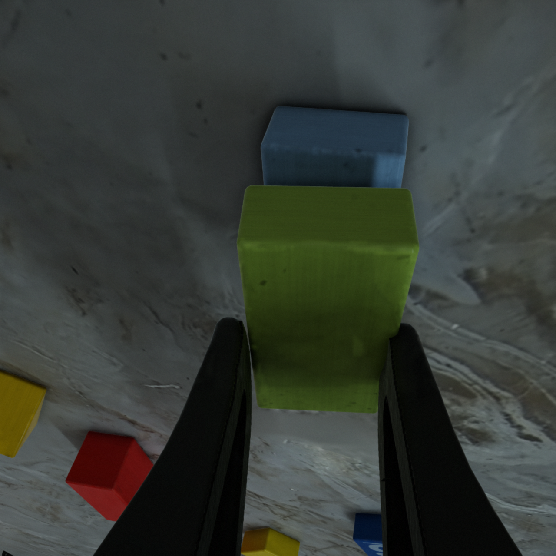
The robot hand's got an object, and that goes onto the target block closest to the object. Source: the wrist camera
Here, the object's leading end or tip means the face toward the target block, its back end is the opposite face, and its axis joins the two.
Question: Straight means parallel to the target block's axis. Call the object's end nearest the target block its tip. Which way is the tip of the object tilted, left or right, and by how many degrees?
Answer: Left, 8 degrees
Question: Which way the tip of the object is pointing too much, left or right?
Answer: It points too much to the left.
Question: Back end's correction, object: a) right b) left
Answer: b
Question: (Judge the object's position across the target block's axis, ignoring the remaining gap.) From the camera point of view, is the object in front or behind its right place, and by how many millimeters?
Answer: In front, 2.8 mm
